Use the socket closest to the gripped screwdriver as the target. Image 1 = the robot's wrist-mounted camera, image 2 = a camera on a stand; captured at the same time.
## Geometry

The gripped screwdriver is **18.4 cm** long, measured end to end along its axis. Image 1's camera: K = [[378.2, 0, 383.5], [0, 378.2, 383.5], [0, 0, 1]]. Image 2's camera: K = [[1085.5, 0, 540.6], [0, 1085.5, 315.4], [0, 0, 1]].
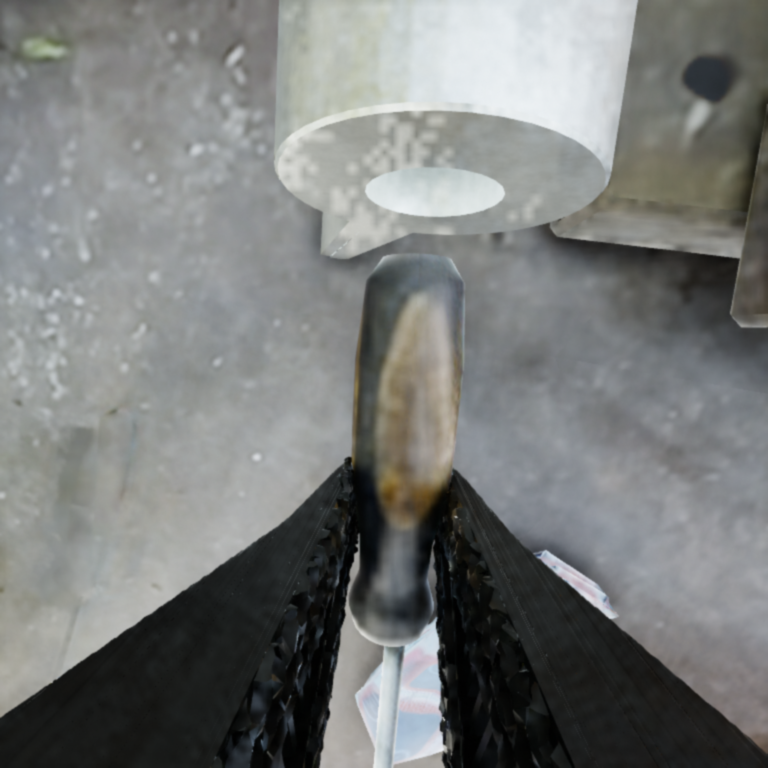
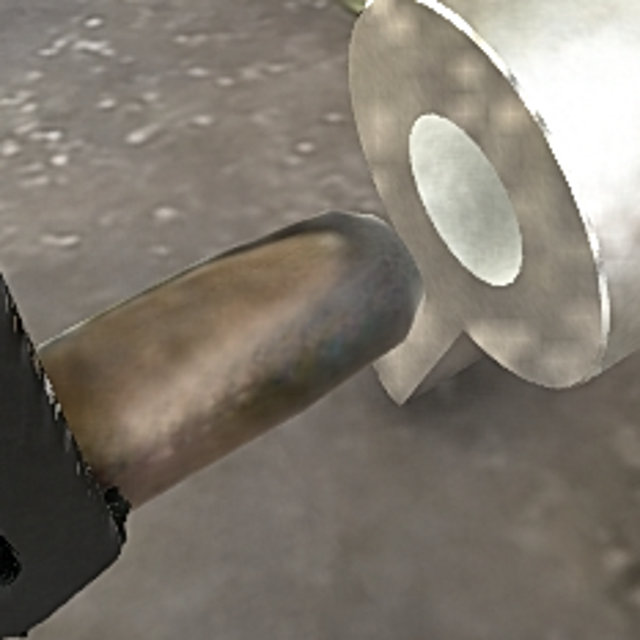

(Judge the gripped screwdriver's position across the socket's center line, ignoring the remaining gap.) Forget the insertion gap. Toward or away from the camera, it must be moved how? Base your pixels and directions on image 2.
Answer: Toward the camera
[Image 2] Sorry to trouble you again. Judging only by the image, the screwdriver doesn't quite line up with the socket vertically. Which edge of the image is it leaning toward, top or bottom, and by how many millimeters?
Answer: Bottom, 2.7 mm
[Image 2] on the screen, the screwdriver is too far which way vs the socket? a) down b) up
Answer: a
